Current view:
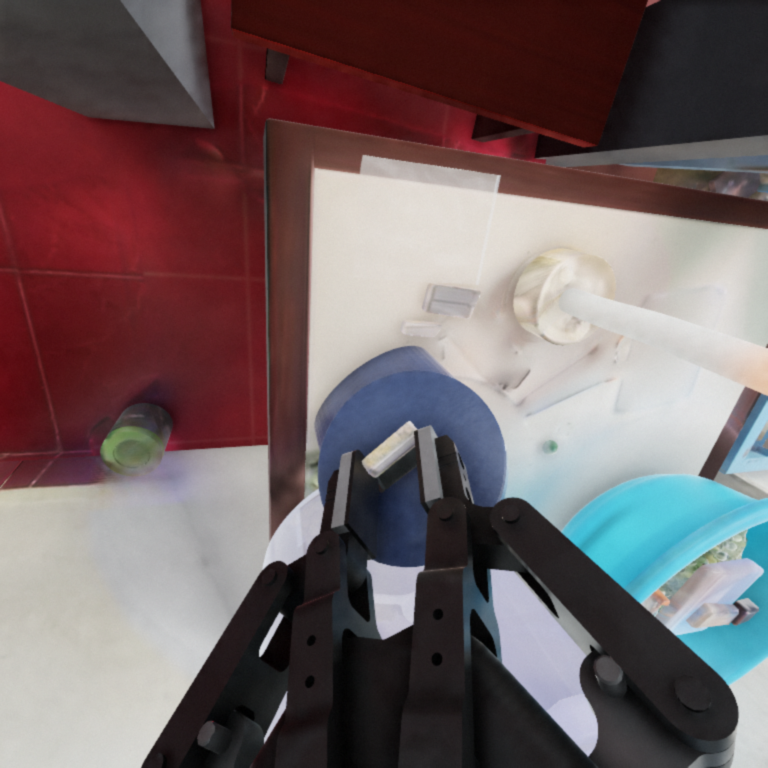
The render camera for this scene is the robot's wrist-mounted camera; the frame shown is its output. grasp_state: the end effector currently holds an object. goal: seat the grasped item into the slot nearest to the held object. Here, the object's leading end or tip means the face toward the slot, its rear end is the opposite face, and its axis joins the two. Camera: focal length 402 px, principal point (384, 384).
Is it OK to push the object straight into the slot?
No. Roll the object 3 degrees clockwise, as seen from its rear end. Then guide it straight in.

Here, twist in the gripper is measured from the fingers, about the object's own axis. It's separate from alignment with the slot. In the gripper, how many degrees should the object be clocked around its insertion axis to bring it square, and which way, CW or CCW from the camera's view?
24° CW

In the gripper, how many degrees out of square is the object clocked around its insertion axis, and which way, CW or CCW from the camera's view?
24° CCW

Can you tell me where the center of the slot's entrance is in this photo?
(404, 459)

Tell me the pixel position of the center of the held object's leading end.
(396, 453)

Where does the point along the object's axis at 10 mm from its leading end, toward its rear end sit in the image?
(388, 448)

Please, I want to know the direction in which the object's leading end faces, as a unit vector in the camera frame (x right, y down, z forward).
[0.34, 0.38, 0.86]

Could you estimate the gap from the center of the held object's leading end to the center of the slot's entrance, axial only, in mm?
11

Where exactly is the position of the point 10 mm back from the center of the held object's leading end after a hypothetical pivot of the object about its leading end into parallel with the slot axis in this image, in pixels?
(388, 448)

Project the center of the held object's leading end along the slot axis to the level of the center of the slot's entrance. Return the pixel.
(404, 459)
